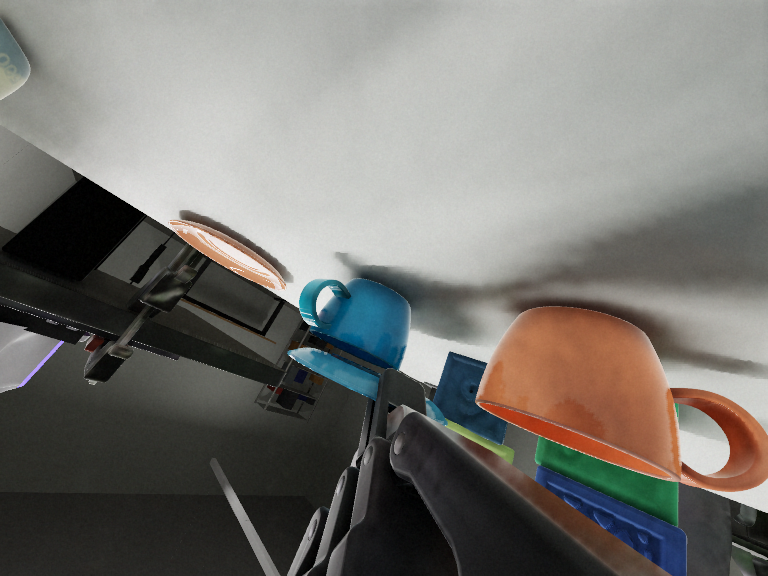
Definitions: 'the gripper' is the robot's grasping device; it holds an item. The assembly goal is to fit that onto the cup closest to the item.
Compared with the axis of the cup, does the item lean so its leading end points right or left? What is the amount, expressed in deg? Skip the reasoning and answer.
left, 0.8°
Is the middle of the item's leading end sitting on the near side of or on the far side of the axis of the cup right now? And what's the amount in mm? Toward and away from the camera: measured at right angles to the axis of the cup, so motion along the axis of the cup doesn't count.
Can't tell exactly from this view: probably between 19.0 mm to the near side and 6.0 mm to the far side. A closer look or another angle would help.
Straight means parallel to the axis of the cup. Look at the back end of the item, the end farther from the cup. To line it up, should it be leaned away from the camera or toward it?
Toward it
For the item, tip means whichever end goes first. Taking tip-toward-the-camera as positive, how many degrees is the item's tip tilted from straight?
3.7 degrees
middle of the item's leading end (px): (372, 370)
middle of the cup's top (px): (353, 351)
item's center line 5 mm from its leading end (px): (369, 378)
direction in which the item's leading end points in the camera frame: [0.39, -0.88, 0.28]
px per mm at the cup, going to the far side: 0.2
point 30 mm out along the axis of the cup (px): (330, 401)
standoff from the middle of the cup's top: 5.2 mm
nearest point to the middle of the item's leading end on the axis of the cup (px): (349, 359)
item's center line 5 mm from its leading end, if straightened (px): (368, 378)
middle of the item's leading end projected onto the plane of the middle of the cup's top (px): (376, 362)
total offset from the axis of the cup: 15.1 mm
